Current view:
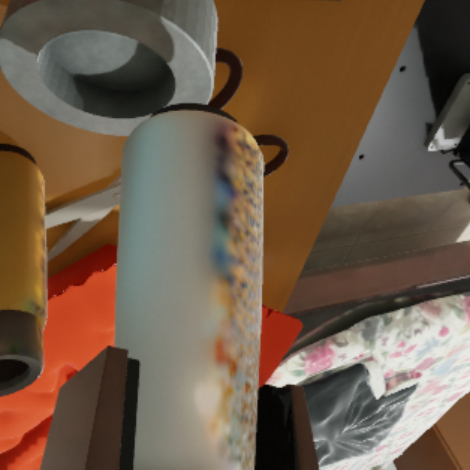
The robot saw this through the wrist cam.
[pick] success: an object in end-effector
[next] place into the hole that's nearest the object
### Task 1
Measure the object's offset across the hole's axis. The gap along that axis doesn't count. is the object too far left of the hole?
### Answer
no
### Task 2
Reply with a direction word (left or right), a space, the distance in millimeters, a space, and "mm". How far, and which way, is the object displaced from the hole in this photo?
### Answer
right 30.0 mm
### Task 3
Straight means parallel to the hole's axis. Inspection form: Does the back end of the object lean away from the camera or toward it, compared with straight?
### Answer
The back end leans 7° toward the camera.
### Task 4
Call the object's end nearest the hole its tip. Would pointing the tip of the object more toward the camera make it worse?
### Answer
No
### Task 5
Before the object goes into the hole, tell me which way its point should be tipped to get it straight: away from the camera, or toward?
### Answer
Toward
